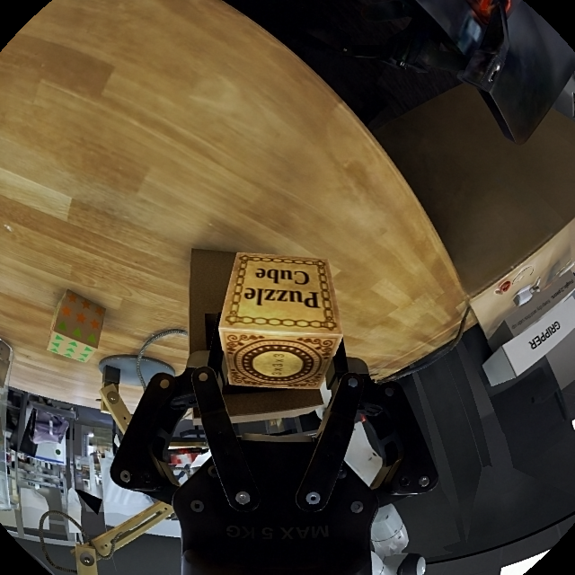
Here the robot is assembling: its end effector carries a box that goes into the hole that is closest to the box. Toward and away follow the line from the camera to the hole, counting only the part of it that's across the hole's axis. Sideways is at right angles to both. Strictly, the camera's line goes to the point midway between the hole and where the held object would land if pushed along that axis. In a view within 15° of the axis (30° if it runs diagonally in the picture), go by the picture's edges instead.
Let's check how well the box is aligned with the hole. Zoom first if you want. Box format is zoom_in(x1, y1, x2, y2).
zoom_in(170, 250, 380, 460)
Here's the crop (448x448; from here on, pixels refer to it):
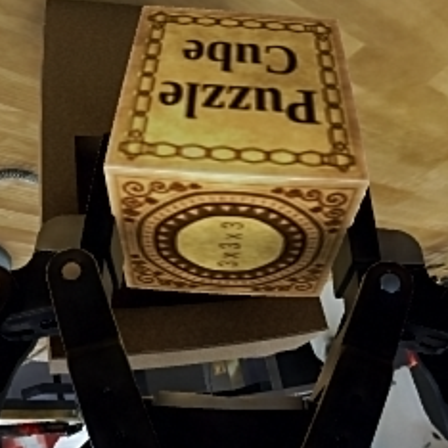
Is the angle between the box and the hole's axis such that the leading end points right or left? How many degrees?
Right, 15.9 deg
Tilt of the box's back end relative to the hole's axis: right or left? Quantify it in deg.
Left, 15.9 deg
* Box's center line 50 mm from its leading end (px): (237, 102)
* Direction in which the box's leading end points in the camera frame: [-0.09, 0.74, 0.67]
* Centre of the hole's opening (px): (168, 215)
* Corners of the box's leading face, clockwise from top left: (149, 137), (306, 147), (320, 296), (126, 287)
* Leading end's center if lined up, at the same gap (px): (175, 200)
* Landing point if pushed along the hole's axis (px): (216, 226)
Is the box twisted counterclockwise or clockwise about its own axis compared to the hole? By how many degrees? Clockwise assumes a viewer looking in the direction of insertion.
Clockwise, 14.2 deg
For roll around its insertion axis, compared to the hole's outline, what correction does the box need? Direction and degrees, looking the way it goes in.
Counterclockwise 14.2°
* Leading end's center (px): (226, 211)
